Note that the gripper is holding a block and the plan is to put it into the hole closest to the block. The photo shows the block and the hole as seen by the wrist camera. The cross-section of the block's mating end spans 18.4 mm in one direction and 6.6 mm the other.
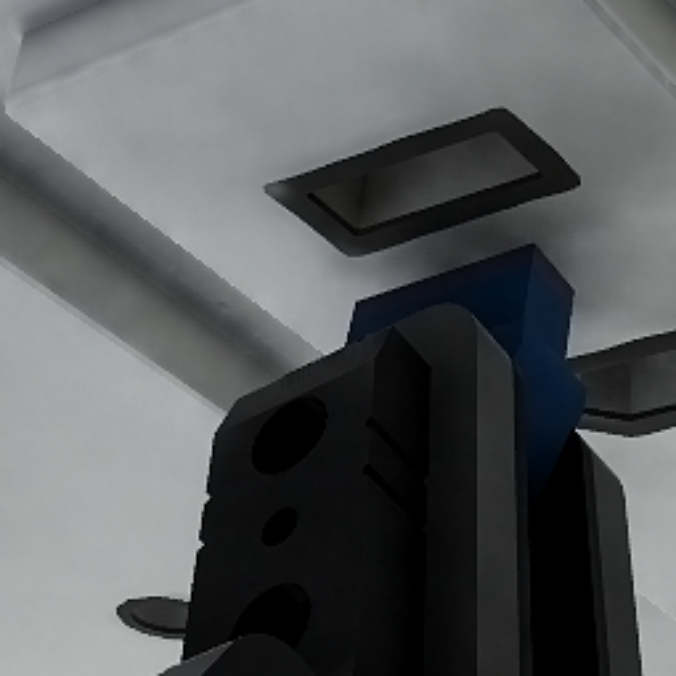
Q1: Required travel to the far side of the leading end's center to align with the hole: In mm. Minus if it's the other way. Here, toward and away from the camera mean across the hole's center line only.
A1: -10
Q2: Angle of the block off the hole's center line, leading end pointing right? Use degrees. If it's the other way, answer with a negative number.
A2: +4
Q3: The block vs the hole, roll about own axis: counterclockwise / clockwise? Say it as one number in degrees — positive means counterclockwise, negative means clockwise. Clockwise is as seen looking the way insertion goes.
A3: 0
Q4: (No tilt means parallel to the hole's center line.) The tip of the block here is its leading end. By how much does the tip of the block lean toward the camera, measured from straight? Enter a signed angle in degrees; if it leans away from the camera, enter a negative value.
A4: -8°
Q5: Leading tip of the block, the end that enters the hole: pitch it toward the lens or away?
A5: Toward the lens
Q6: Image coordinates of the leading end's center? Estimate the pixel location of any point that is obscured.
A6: [463, 296]
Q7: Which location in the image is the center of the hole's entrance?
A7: [423, 185]
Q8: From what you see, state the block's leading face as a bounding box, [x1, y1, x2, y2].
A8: [354, 242, 575, 347]
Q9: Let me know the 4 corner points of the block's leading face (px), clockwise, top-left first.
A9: [354, 301], [534, 242], [575, 291], [397, 347]
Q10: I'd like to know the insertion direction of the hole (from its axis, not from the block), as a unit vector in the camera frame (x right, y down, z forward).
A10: [0.08, -0.74, 0.66]
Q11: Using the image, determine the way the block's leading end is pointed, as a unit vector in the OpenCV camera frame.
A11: [0.14, -0.63, 0.76]
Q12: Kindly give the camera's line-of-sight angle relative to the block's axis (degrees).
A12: 51
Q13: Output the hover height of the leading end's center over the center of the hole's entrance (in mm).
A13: 4
